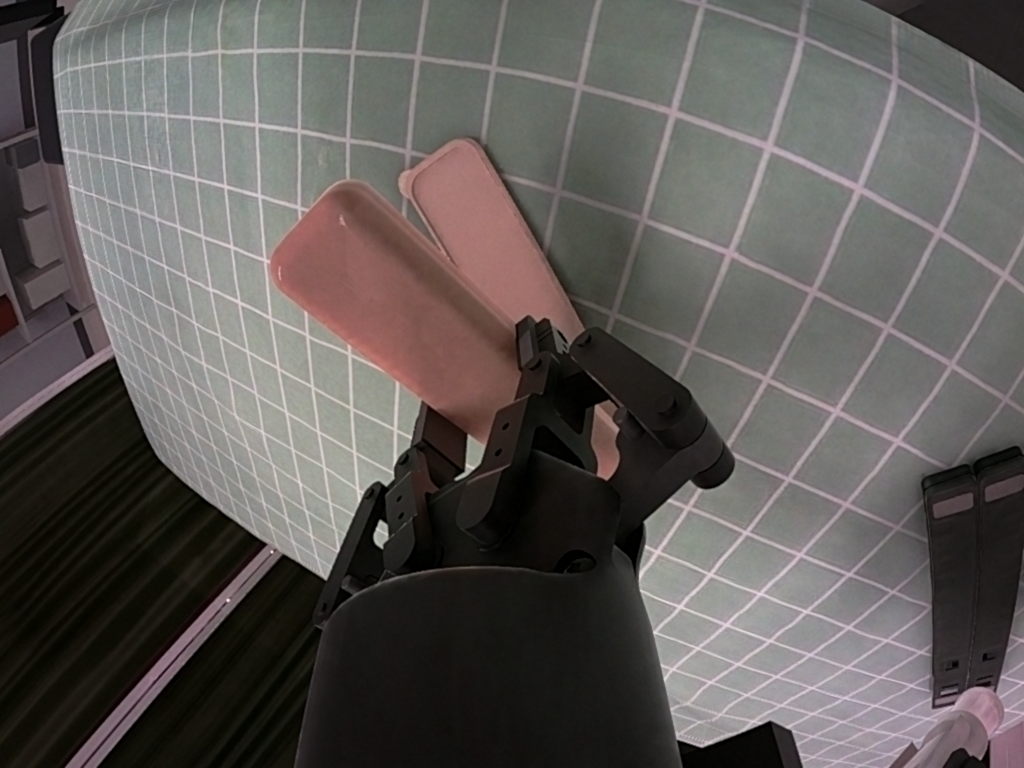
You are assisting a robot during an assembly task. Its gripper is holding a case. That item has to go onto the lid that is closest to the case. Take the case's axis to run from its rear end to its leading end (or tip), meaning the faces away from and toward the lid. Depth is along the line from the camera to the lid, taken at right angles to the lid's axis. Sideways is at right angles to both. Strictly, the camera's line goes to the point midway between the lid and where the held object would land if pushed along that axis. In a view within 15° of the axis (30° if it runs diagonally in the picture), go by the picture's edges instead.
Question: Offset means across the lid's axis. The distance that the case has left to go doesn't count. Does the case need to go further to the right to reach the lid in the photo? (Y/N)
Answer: Y
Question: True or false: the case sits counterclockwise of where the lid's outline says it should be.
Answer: True.
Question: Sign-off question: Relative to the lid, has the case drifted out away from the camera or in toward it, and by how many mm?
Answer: In toward the camera, 3 mm
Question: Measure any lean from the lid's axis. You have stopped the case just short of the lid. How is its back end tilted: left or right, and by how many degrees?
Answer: Right, 27.8°
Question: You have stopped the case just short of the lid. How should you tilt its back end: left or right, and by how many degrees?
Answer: Left, 27.8°
